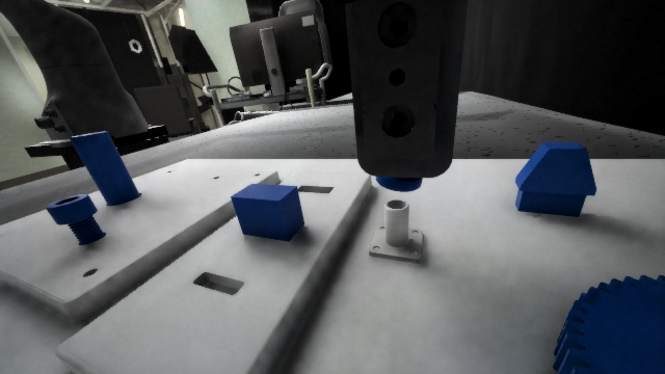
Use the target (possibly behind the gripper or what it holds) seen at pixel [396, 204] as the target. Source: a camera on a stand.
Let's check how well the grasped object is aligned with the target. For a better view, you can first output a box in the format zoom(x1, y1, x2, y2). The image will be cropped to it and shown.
zoom(340, 130, 450, 240)
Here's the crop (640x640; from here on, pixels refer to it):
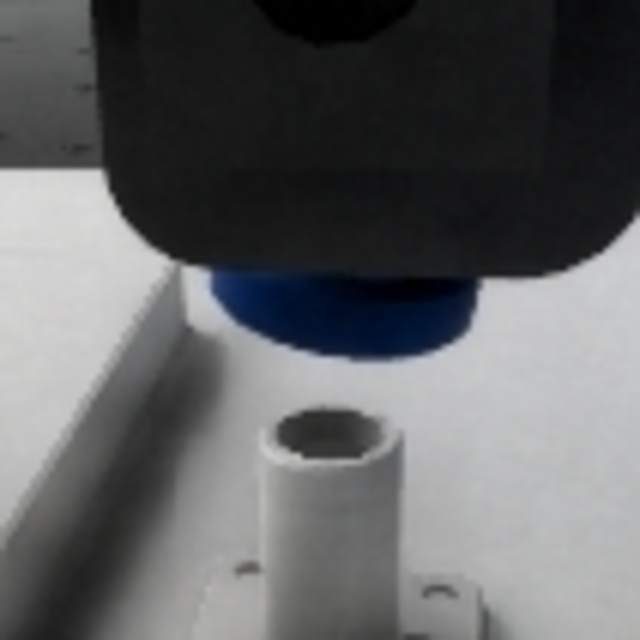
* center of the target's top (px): [329, 433]
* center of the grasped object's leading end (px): [336, 302]
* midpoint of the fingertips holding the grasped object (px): [388, 28]
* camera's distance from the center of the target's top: 8.2 cm
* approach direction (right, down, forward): [0.12, 0.91, 0.40]
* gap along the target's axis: 10 mm
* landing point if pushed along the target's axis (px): [338, 466]

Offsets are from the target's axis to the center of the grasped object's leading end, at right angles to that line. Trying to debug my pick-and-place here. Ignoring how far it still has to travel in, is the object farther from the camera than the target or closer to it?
Closer

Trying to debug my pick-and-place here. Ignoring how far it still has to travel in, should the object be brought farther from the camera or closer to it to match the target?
Farther

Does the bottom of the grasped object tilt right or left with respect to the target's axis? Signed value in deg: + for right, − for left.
-9

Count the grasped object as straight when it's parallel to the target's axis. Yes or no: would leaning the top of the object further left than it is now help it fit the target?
yes

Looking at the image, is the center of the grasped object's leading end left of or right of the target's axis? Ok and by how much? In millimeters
0 mm
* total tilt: 9 deg
